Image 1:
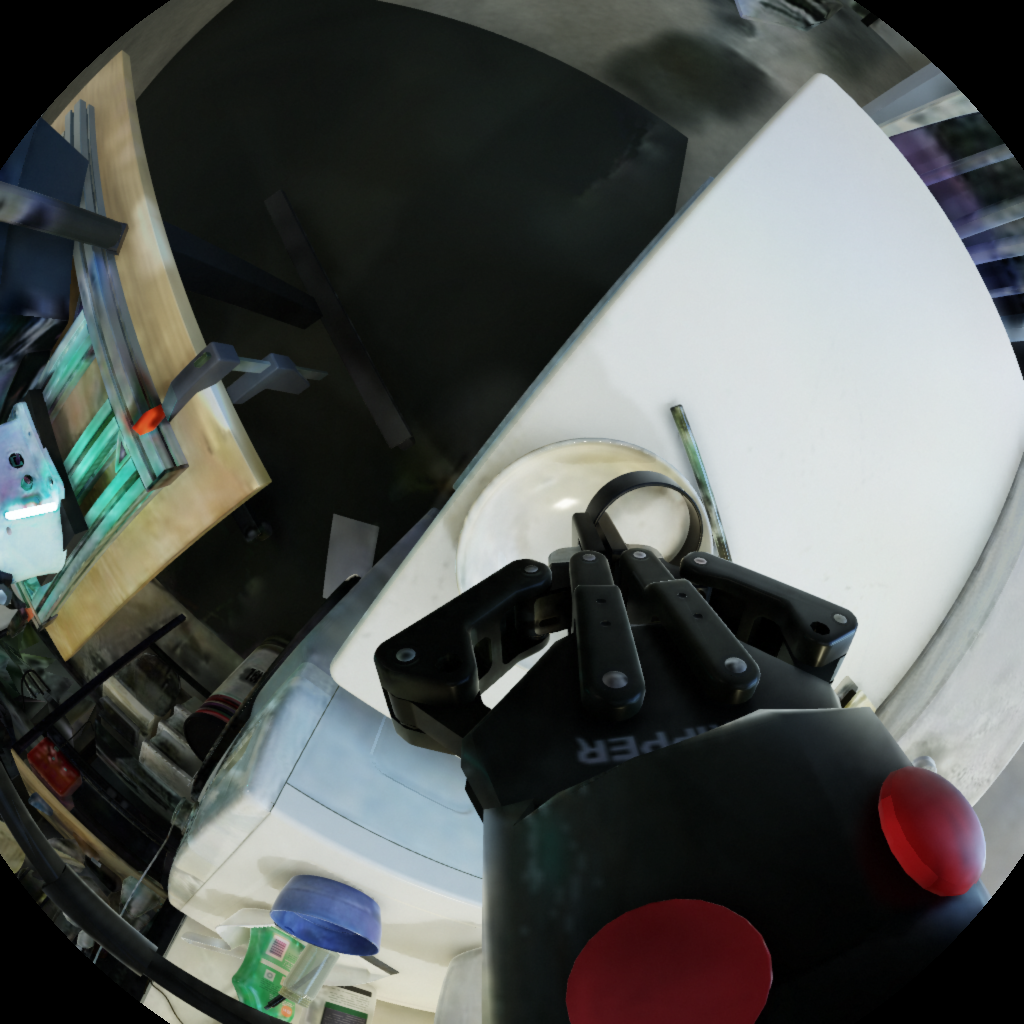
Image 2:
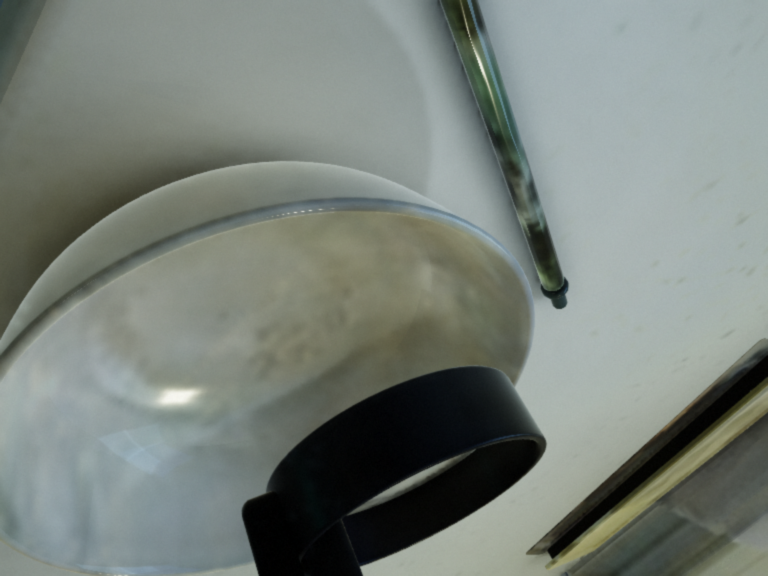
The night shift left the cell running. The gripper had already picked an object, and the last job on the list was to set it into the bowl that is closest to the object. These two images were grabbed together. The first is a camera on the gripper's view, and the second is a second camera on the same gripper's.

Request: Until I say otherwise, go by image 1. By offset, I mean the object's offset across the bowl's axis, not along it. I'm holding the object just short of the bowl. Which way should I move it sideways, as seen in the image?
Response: Left.

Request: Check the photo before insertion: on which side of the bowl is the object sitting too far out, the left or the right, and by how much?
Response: The right, 13 mm

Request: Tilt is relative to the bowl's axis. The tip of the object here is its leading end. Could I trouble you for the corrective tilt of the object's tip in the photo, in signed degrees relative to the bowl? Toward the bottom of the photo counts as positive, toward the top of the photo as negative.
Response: +10°

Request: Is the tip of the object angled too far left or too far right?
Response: Too far left

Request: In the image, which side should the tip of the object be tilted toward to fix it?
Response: Right

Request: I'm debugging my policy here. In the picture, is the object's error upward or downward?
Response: Upward
